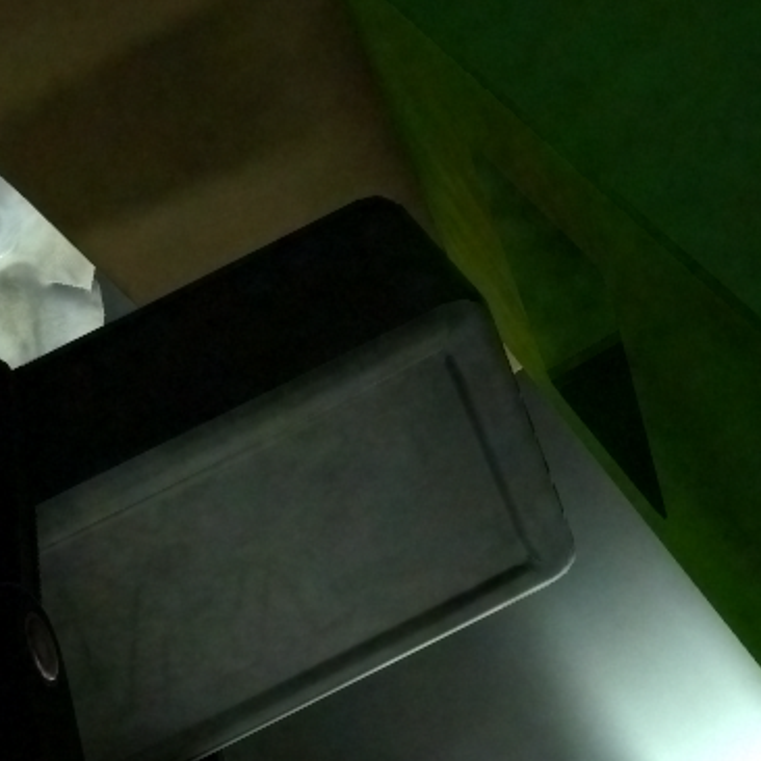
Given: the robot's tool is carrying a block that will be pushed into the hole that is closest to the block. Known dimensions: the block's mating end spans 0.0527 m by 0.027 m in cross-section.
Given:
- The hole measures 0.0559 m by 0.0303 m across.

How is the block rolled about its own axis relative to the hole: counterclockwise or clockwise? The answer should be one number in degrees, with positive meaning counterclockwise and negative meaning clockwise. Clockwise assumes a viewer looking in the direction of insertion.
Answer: 7

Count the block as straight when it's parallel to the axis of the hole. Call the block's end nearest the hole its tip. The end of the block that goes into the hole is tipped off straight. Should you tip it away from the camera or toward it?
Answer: toward

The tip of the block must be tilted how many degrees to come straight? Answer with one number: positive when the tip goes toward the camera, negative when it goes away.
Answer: +2°

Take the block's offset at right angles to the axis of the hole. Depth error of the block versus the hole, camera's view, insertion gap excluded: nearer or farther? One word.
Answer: nearer

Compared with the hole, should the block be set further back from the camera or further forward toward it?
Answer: Further back

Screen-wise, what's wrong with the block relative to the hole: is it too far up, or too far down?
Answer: It's too far up on the screen.

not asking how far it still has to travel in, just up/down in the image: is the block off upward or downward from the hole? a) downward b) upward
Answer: b

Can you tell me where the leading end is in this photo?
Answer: (495, 376)

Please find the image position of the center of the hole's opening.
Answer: (571, 340)

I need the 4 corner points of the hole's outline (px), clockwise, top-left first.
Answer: (462, 131), (605, 274), (671, 531), (549, 381)

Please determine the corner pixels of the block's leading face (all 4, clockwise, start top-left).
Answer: (401, 184), (498, 292), (587, 565), (494, 434)

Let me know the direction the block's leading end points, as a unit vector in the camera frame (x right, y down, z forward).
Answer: [0.89, -0.45, 0.01]

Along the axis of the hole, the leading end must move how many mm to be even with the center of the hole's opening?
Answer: 11.6 mm

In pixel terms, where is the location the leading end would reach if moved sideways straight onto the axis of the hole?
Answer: (494, 383)

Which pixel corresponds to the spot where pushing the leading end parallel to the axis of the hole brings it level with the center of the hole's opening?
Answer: (575, 331)
